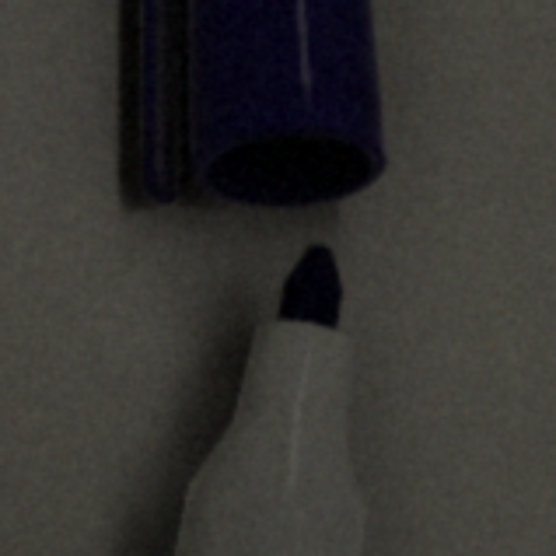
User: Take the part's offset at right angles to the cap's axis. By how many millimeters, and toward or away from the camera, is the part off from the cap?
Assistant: 5.4 mm toward the camera.

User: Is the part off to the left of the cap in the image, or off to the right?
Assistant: It's off to the right.

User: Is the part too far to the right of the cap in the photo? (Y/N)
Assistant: Y

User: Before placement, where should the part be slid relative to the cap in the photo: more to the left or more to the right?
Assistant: It should be slid more to the left.

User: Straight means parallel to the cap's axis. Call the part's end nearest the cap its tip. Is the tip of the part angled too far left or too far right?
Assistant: Too far right

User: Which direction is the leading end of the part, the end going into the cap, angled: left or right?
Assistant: right

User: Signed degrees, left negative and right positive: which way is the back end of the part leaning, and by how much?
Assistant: -12°
